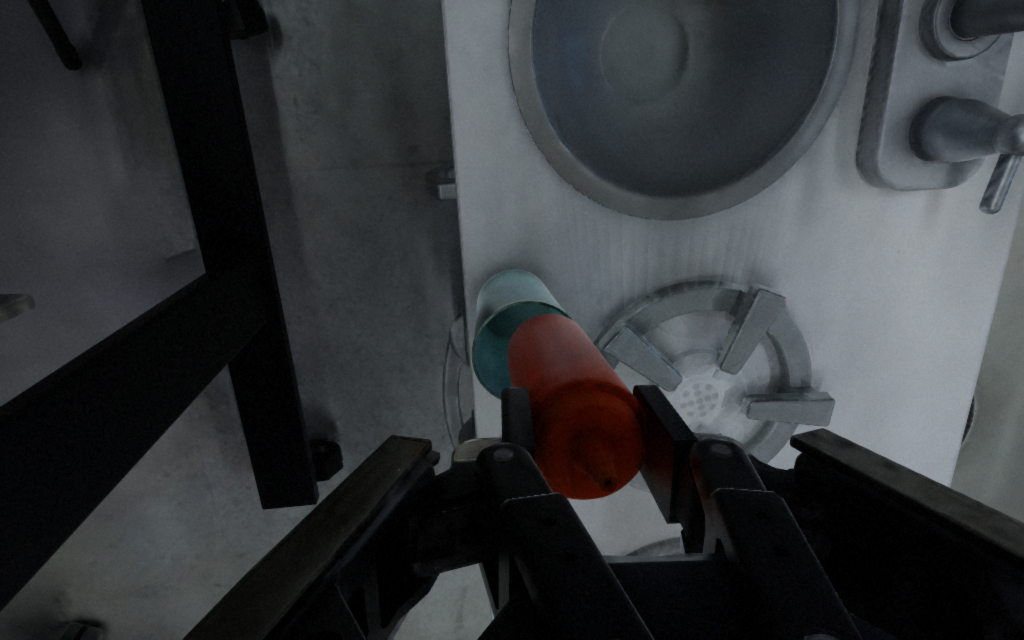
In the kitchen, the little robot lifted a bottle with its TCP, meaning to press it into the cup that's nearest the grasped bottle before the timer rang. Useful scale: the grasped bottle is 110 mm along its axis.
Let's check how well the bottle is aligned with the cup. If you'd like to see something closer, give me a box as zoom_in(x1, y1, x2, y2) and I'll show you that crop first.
zoom_in(310, 150, 760, 600)
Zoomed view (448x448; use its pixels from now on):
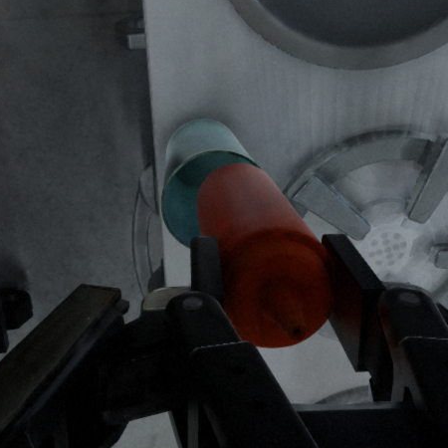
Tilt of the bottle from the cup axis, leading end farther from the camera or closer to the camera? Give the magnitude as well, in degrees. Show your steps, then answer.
If it were straight, the bottle would be seen about 25° from end-on
It's seen about 18° from end-on
Its tail end leans 25 - 18 = 7° closer to the camera, so its leading end points farther from the camera
Final answer: 7° farther
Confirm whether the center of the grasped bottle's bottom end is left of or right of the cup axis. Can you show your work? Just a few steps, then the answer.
Leading end at (237, 202), cup at (217, 204)
Gap along the axis ≈ 5.6 mm
Pushed straight in, it lands at (235, 197)
Its miss has a component of 19.4 px right
Scale that way ≈ 2.38 px/mm
Offset = 19.4 / 2.38 = 8.2 mm
Final answer: Right
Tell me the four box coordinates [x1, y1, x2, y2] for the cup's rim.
[163, 153, 269, 251]
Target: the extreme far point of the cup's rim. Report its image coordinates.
(232, 249)
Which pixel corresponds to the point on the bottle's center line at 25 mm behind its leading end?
(245, 221)
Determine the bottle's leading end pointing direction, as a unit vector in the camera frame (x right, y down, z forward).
[-0.06, -0.23, 0.97]
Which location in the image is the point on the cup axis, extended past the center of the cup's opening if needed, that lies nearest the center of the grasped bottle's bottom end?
(218, 209)
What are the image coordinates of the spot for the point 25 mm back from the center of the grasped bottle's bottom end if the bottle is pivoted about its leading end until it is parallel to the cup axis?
(247, 229)
